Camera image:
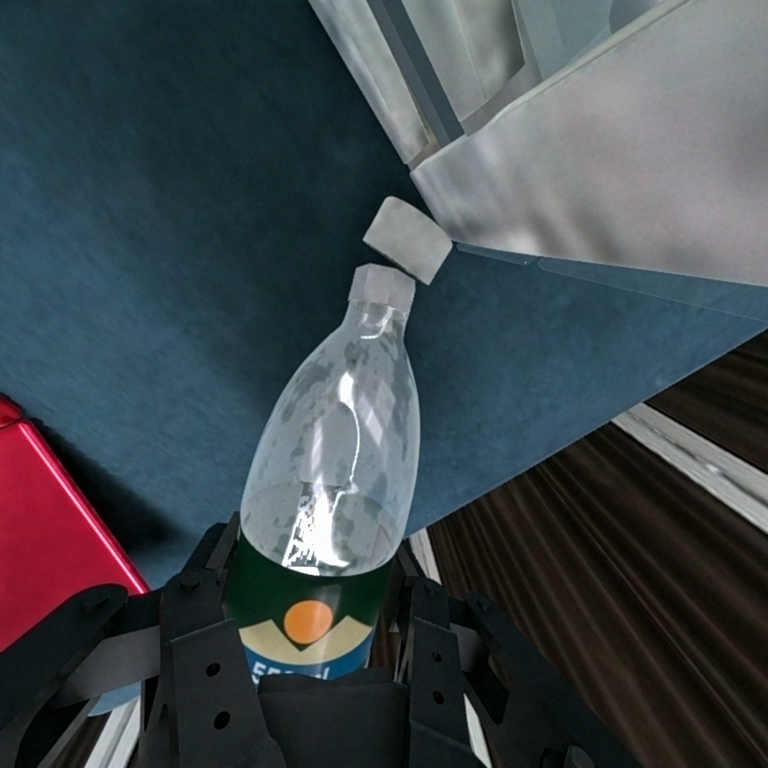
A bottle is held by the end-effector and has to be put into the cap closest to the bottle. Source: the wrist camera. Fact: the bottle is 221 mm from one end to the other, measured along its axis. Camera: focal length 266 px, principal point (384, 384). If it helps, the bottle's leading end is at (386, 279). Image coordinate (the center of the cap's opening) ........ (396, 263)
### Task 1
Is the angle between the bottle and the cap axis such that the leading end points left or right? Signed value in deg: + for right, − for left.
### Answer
-16

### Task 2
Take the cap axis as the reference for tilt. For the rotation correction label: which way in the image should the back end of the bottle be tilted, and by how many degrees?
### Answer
Left, 16°

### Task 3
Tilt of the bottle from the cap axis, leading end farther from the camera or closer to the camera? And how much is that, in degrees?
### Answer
22° farther

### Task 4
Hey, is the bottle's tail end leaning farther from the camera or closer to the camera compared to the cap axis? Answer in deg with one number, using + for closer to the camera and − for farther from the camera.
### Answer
+22

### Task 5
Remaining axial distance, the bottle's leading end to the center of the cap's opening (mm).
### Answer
7 mm

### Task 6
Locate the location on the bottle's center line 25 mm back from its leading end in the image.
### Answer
(371, 336)

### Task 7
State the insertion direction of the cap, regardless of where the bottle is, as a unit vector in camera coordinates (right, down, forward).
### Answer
[0.53, -0.77, -0.34]

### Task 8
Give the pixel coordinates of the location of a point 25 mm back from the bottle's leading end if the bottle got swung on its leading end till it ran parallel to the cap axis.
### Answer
(357, 329)

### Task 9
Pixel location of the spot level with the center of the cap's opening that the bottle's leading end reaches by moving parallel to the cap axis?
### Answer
(396, 263)

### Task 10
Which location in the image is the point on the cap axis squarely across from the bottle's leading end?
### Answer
(387, 279)

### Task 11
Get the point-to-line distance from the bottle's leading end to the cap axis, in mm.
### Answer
0

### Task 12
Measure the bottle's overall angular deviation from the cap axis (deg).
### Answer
27
